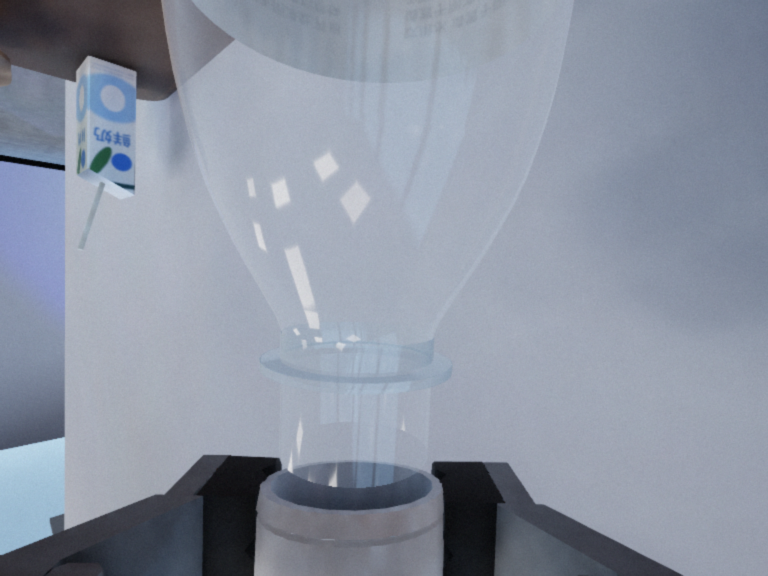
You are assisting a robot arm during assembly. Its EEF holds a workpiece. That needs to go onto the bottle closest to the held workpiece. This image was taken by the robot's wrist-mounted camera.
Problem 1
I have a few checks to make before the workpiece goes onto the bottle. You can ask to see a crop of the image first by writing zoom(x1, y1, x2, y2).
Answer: zoom(150, 226, 500, 576)
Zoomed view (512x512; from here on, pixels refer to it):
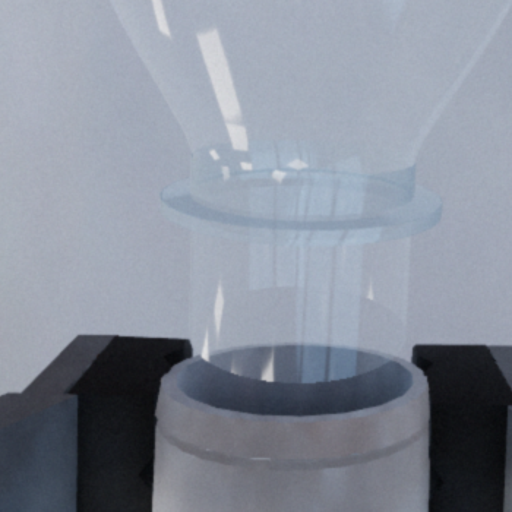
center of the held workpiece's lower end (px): [296, 373]
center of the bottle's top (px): [303, 208]
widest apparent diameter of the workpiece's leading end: 271 px
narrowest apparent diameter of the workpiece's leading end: 81 px
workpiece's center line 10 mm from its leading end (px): [293, 466]
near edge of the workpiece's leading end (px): [294, 423]
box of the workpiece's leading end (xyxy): [158, 342, 430, 423]
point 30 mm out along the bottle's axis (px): [294, 449]
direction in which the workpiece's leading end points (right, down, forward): [0.02, -0.98, 0.17]
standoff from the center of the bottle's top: 19 mm
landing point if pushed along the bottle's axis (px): [302, 213]
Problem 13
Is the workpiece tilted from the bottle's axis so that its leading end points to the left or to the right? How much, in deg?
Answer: 0 degrees
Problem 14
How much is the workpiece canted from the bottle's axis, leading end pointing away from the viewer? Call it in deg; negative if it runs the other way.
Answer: 13
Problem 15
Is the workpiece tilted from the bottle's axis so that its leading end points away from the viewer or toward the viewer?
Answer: away
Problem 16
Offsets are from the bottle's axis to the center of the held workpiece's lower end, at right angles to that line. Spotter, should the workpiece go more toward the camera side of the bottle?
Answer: No
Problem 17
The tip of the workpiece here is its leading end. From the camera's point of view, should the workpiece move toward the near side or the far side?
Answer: Toward the far side.
